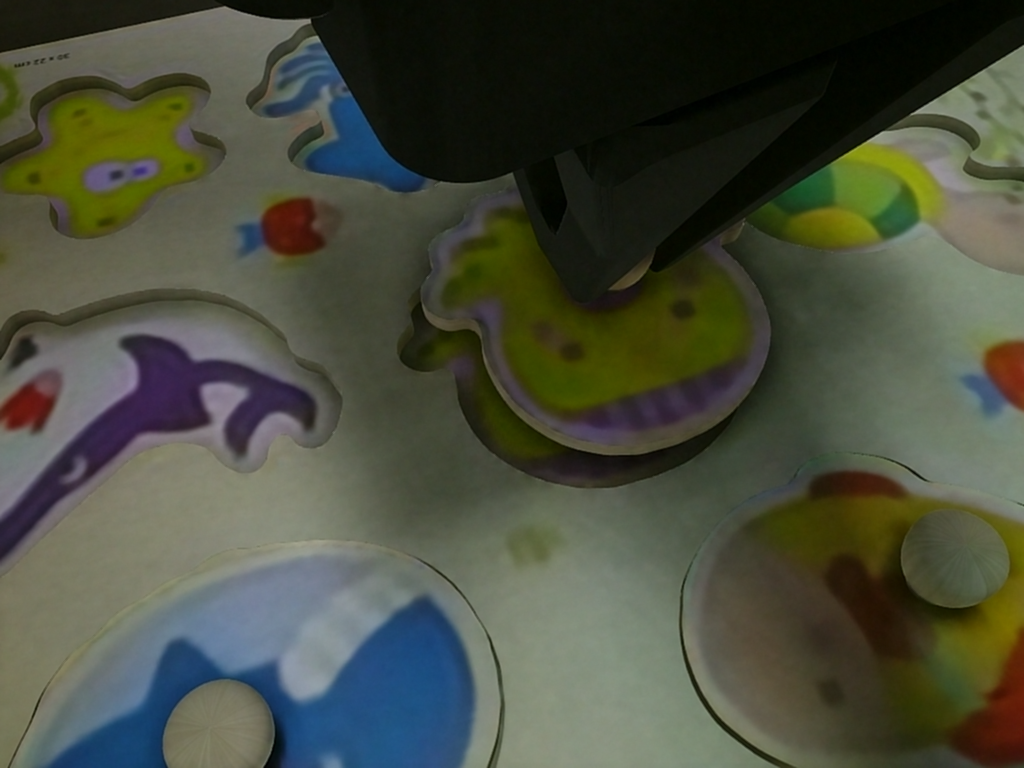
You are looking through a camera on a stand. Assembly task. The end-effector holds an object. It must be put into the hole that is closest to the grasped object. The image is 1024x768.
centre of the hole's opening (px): (576, 328)
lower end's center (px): (602, 291)
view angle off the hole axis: 38 degrees
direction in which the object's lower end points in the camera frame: [0.00, 0.48, 0.88]
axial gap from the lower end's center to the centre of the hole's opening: 6.0 mm
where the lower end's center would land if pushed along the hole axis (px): (600, 313)
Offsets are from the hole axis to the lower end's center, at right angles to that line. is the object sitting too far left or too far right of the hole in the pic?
too far right
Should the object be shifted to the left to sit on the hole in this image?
Yes
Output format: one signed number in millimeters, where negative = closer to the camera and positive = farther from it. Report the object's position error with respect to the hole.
3.7
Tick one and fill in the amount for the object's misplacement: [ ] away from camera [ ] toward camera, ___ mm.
Away from camera, 3.7 mm
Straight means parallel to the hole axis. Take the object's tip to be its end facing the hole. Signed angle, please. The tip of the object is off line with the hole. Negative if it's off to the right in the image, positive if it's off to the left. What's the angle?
3°
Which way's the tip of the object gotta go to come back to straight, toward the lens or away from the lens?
Toward
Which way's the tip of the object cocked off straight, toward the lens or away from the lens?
Away
